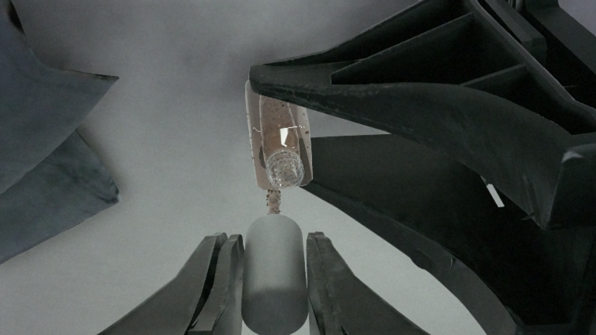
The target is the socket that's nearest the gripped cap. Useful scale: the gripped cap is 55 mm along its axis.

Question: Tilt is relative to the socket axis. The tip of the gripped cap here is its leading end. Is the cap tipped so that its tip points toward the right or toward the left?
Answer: Its tip points toward the right.
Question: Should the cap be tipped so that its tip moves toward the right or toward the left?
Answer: Its tip should move toward the left.
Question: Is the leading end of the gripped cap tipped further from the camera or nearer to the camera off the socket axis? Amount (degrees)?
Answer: Further, 7.7°
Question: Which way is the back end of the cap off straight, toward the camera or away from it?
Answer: Toward the camera, by 7.7°.
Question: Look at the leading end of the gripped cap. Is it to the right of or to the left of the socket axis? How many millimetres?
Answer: Left, 4.6 mm
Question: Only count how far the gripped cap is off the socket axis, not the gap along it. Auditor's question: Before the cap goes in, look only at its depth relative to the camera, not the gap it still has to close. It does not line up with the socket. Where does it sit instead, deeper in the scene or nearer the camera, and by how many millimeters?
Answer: Nearer the camera, 3.1 mm
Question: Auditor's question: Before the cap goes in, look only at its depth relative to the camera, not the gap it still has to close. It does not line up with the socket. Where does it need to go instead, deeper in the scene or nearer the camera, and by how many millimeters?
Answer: Deeper in the scene, 3.1 mm
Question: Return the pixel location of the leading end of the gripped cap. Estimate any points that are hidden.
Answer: [273, 192]
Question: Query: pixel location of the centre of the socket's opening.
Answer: [286, 177]
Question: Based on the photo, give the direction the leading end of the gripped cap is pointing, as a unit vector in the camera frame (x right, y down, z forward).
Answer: [-0.04, -0.45, 0.89]
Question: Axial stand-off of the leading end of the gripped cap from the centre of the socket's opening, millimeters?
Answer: 10.7 mm
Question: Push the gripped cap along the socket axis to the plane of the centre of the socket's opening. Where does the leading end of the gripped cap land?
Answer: [270, 171]
